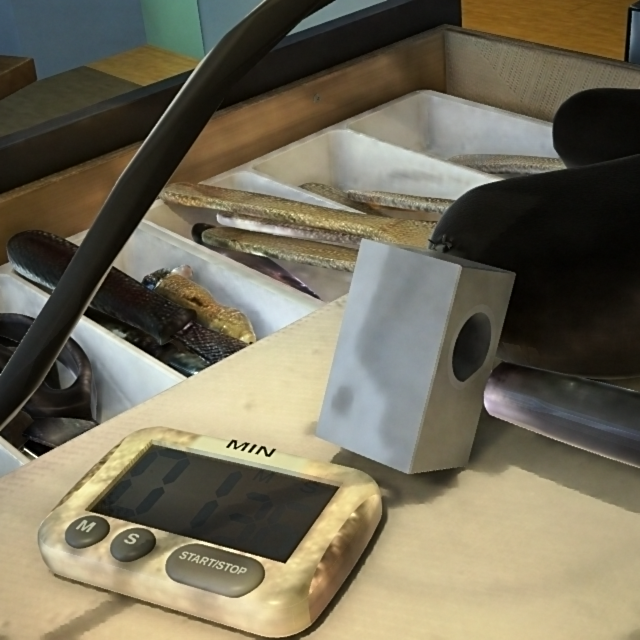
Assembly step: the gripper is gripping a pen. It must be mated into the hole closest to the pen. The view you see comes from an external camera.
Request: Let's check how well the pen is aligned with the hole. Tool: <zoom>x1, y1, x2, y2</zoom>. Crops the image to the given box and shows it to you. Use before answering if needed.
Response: <zoom>320, 250, 640, 570</zoom>
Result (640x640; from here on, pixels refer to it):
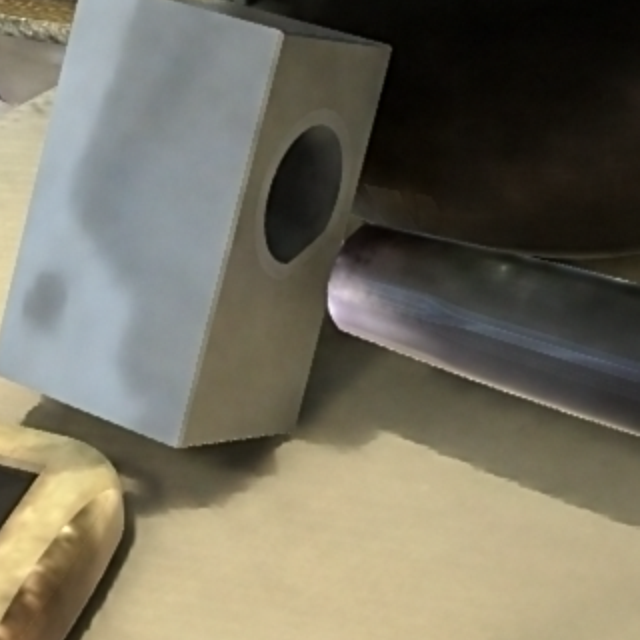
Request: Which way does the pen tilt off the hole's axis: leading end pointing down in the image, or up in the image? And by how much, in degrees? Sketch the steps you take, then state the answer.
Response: Leading end at [353, 275]
30 mm back along its center line: [550, 333]
If it were straight, that would be at [548, 341]
The difference has a component of 8.0 px up in the image
At about 7.54 px/mm, that's 8.0 / 7.54 = 1.1 mm
Its back end leans asin(1.1 / 30) = 2° that way, so its leading end points down in the image
=> down, 2 deg
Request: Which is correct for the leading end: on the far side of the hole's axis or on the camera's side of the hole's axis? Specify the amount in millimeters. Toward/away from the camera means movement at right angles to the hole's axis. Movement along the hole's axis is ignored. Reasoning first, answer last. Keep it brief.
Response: Leading end at [353, 275], hole at [304, 194]
Gap along the axis ≈ 9.0 mm
Pushed straight in, it lands at [299, 256]
Its miss has a component of 14.7 px away from the camera
Scale that way ≈ 3.3 px/mm
Offset = 14.7 / 3.3 = 4.5 mm
=> far side, 4.5 mm
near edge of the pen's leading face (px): [329, 267]
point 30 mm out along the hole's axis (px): [495, 255]
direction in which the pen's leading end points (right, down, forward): [-0.78, -0.22, 0.59]
